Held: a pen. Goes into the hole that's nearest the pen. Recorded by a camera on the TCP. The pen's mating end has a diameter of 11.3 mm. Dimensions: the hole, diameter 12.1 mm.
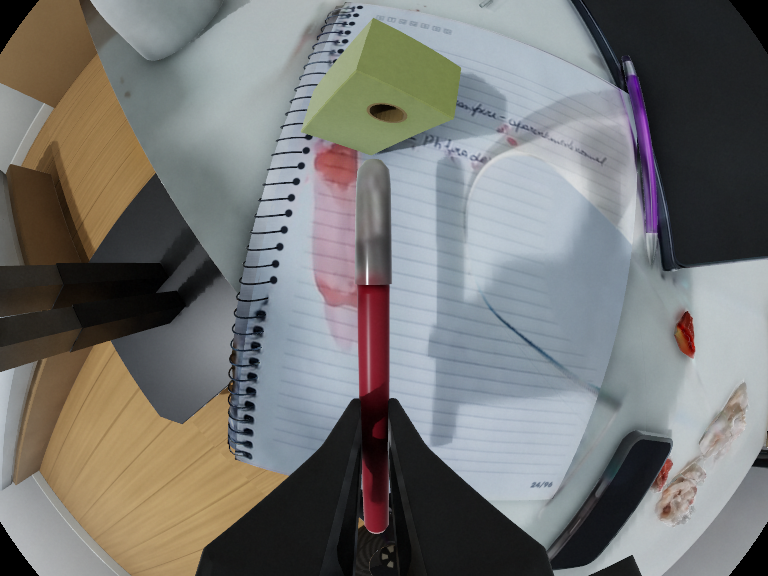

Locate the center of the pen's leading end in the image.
[373, 160]

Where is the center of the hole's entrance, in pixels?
[386, 113]

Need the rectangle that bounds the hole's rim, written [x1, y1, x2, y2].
[369, 104, 404, 121]

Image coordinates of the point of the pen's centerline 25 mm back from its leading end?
[373, 234]

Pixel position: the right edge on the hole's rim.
[404, 117]

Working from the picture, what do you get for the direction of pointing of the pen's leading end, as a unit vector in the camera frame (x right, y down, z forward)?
[0.00, -1.00, -0.07]

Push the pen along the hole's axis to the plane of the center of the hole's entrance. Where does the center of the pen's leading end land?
[384, 112]

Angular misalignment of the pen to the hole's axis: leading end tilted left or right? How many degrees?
11° left

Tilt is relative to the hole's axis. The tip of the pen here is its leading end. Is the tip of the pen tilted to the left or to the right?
The tip is tilted to the left.

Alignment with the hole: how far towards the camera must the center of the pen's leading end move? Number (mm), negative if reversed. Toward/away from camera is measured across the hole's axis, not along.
-0.2

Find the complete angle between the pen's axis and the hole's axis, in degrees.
11
